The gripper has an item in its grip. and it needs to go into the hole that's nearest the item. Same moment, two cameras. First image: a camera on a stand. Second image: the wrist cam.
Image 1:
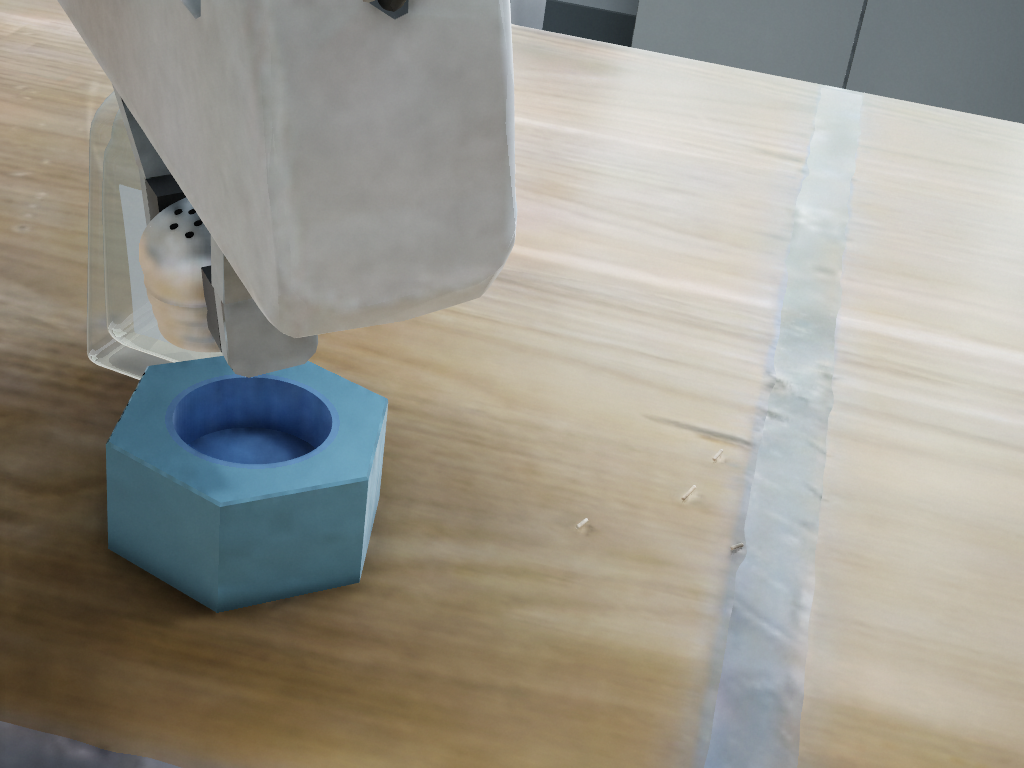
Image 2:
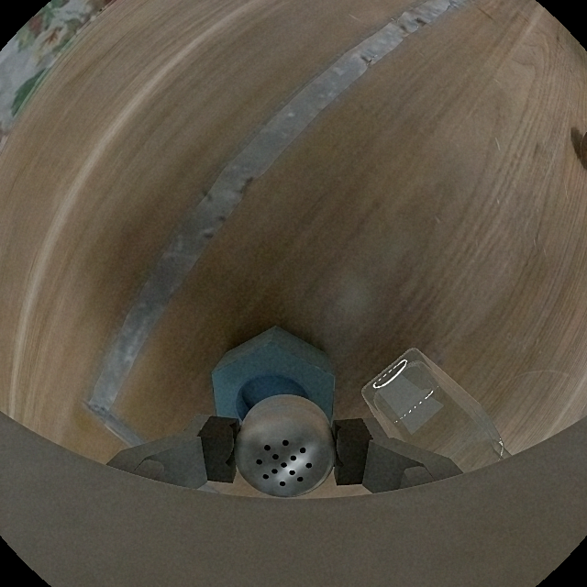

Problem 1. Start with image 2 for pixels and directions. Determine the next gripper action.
Swing the item's back end 16.1 degrees further from the camera, pivoting on its leading end. Shift the item 6.6 mm to the left and 3.2 mm further from the camera. Then push it straight in.
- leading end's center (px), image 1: (234,304)
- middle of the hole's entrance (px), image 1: (253,418)
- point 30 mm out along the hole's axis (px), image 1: (258,296)
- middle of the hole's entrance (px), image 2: (272,407)
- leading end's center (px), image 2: (286,436)
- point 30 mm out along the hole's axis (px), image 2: (266,450)
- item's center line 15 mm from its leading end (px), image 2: (284,454)
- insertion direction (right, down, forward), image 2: [0.01, -0.12, 0.99]
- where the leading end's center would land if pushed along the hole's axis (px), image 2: (288,402)
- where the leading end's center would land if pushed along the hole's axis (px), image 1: (232,403)
